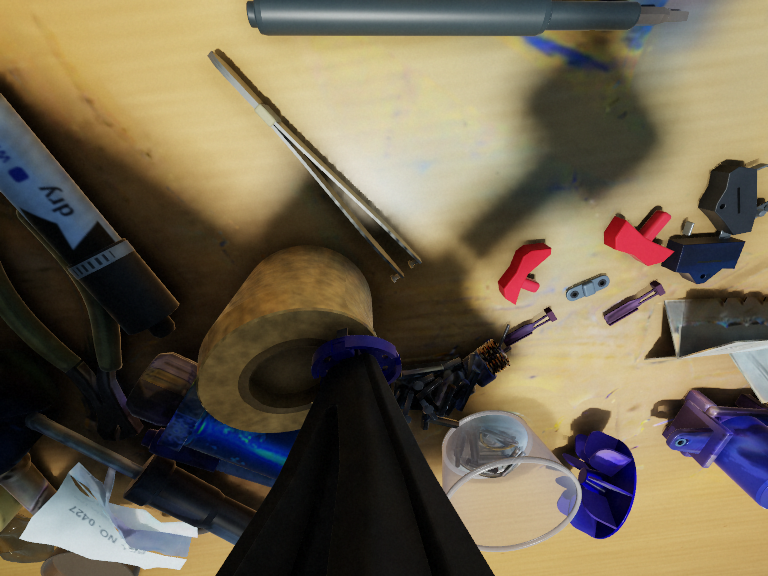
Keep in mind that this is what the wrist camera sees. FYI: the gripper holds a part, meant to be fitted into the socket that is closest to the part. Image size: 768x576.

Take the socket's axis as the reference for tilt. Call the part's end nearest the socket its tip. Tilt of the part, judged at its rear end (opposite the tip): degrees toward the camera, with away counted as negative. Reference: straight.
-7.4°

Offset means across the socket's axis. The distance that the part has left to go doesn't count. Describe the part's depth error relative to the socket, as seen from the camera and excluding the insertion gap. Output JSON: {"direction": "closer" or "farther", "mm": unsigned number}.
{"direction": "closer", "mm": 7.8}

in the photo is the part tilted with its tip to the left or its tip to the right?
right

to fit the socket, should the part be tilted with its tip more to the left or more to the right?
left

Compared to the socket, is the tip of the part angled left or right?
Right.

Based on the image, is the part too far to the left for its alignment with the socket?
No

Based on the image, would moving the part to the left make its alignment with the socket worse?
No
